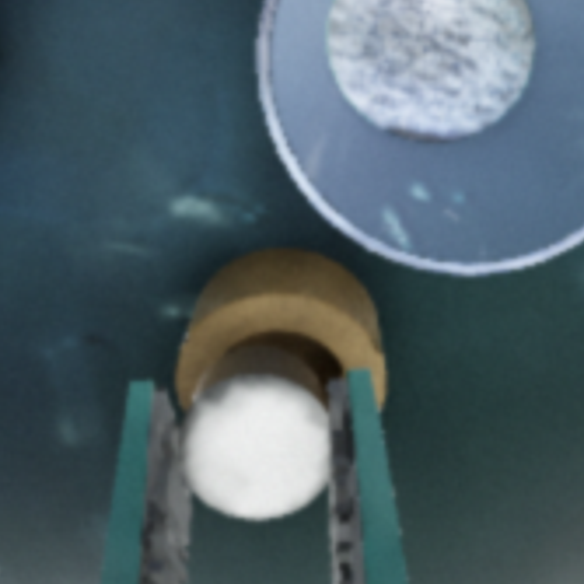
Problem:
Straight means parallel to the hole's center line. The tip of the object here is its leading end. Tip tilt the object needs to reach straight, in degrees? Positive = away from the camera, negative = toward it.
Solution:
-12°
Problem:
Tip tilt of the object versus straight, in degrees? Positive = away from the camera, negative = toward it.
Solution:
+12°
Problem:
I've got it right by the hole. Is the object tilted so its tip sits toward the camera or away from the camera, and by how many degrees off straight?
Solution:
Tip away from the camera, 12°
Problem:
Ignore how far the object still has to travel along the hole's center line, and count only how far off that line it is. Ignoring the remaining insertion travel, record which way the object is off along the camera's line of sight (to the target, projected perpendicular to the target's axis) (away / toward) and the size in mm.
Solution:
Away, 1.7 mm
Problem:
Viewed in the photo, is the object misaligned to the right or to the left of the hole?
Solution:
Left
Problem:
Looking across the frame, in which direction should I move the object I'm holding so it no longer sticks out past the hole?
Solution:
To the right.
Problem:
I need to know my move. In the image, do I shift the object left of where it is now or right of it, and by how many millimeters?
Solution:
Right of it, 4.1 mm
